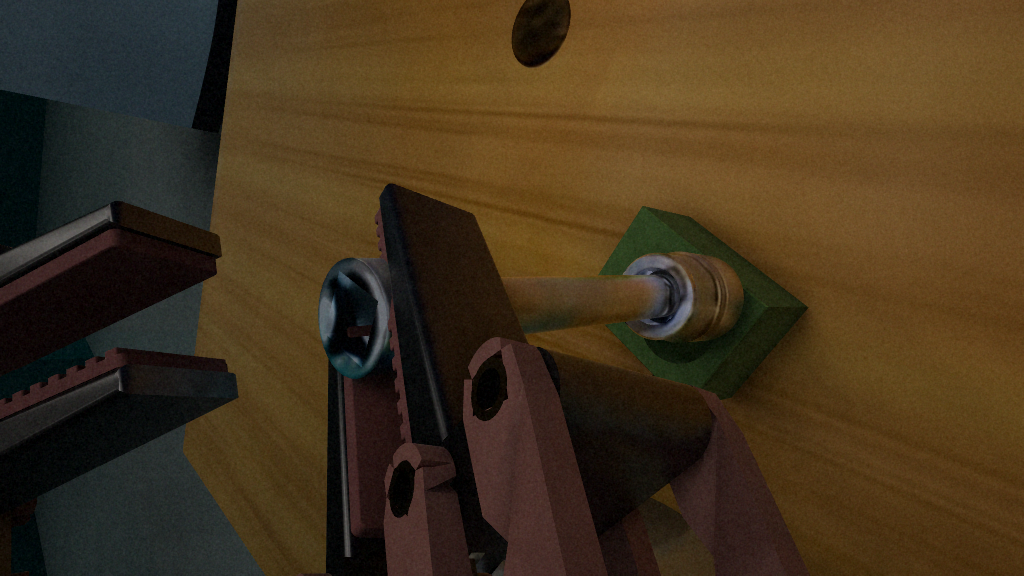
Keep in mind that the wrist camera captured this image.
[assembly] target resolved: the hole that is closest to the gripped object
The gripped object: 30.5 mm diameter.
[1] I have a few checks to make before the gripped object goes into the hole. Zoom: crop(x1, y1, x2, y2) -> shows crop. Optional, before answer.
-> crop(400, 90, 800, 490)
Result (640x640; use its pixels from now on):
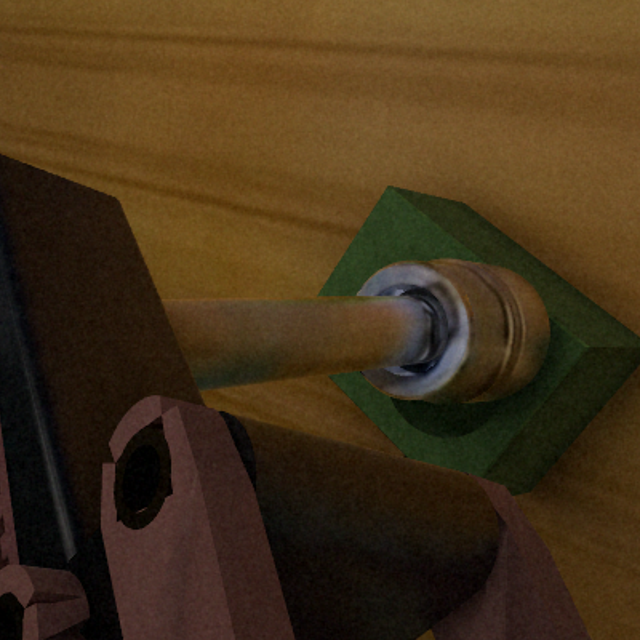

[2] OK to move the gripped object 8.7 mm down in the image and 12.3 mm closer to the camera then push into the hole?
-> No. That move goes the wrong way. Tilt the gripped object's tail end 3° farther from the camera, pivoting on its leading end. Shift the gripped object 8.7 mm down in the image and 12.3 mm farther from the camera. Then slide it straight in.
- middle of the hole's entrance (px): [442, 370]
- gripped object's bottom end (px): [483, 332]
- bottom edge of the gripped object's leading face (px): [483, 400]
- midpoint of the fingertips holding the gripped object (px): [5, 273]
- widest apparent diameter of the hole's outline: 135 px
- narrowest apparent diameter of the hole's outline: 121 px
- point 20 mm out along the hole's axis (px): [396, 371]
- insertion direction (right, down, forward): [0.71, 0.03, 0.71]
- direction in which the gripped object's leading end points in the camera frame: [0.67, 0.03, 0.75]
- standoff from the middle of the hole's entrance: 3.8 mm
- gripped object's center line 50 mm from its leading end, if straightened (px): [355, 327]
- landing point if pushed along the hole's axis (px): [491, 332]
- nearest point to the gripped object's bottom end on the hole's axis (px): [434, 370]
